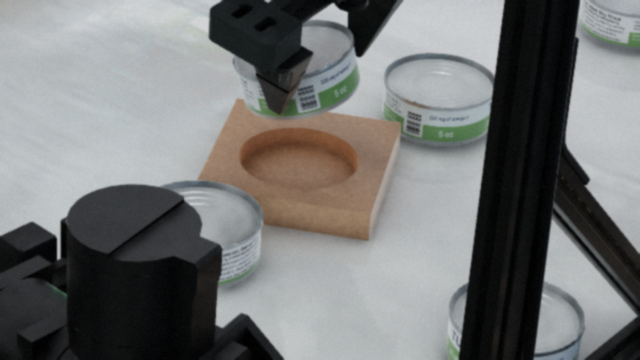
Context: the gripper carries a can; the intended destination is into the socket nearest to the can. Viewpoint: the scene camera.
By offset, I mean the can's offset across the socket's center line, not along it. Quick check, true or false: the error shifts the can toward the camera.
False

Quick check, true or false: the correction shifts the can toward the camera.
True

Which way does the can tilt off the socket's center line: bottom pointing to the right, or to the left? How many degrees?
14.8° right

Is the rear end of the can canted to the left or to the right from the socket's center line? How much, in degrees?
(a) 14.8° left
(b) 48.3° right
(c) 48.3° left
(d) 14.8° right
a
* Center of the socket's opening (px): (298, 157)
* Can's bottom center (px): (303, 92)
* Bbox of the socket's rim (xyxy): [239, 127, 358, 189]
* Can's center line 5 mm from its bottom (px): (301, 86)
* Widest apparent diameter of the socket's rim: 119 px
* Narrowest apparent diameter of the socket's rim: 61 px
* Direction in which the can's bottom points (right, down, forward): [0.20, 0.84, 0.50]
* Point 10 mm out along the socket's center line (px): (299, 145)
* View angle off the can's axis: 62.4°
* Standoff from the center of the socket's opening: 43.9 mm
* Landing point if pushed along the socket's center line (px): (299, 146)
